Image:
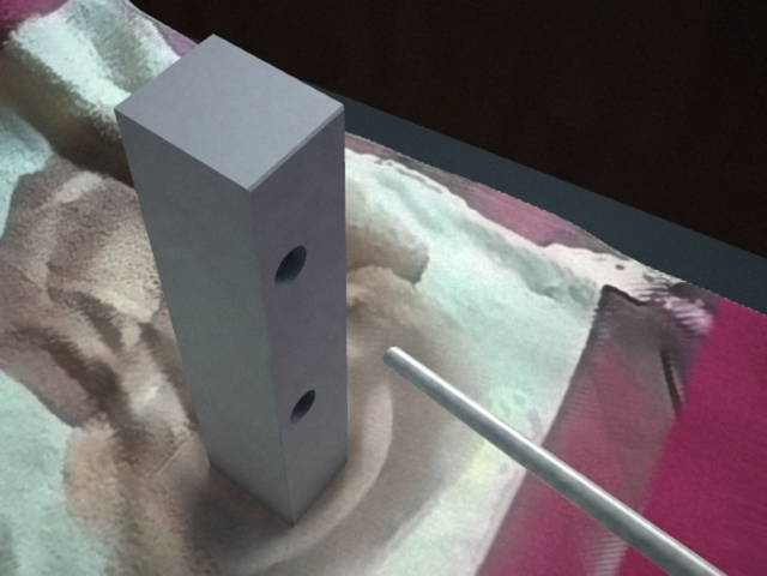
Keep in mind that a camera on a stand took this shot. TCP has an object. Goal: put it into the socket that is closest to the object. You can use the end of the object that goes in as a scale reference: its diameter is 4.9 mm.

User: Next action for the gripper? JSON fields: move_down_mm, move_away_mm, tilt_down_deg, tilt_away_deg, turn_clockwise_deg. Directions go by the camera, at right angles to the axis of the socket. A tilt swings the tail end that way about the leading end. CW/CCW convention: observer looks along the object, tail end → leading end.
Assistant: {"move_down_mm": -4.4, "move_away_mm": -8.1, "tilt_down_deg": -3, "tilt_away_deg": -4, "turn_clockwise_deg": 0}

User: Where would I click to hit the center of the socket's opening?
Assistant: [290, 267]

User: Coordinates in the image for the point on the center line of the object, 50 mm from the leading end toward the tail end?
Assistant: [586, 495]

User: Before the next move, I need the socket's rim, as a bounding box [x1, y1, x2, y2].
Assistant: [274, 245, 306, 289]

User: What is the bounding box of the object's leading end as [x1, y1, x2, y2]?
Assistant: [380, 344, 394, 362]

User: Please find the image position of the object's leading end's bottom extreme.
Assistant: [381, 362]

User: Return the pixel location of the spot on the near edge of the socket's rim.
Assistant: [281, 261]

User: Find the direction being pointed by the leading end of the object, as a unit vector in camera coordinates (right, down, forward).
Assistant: [-0.79, -0.55, 0.28]

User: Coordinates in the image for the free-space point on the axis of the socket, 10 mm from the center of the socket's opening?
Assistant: [327, 290]

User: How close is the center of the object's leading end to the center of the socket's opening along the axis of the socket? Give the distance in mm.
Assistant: 26.2 mm

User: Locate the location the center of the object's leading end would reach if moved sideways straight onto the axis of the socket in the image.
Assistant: [388, 329]

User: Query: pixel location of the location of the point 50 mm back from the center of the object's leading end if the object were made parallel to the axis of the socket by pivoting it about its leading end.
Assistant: [592, 485]
